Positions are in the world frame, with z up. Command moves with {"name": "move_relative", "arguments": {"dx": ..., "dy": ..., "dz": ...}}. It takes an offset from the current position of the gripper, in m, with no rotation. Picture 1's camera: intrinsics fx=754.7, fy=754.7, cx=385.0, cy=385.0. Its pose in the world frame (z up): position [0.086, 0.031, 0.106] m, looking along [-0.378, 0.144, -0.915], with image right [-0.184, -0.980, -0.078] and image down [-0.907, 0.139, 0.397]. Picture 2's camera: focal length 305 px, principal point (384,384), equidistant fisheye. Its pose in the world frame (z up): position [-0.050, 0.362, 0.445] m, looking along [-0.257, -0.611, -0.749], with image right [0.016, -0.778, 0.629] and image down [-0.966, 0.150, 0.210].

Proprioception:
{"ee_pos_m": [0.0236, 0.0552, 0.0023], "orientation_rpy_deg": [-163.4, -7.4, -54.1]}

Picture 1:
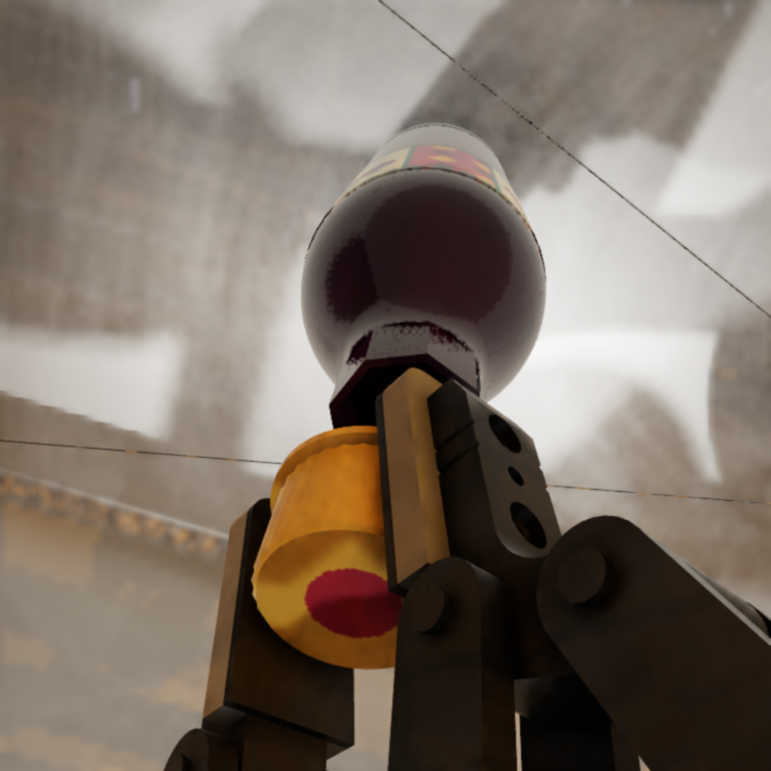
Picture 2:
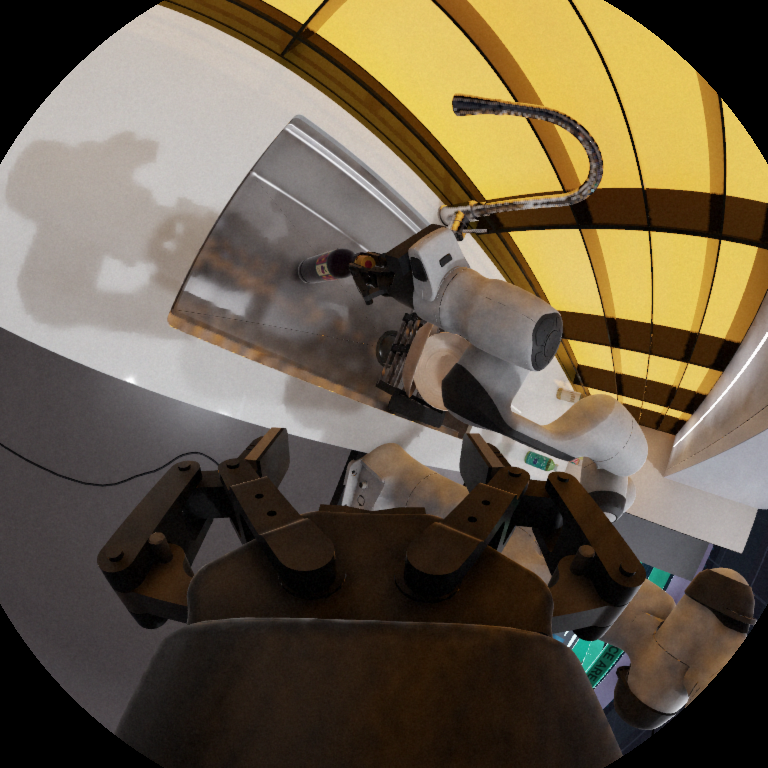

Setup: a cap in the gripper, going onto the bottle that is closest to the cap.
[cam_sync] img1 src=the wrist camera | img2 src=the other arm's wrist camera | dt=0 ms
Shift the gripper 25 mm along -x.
{"name": "move_relative", "arguments": {"dx": -0.0250, "dy": 0.0000, "dz": 0.0000}}
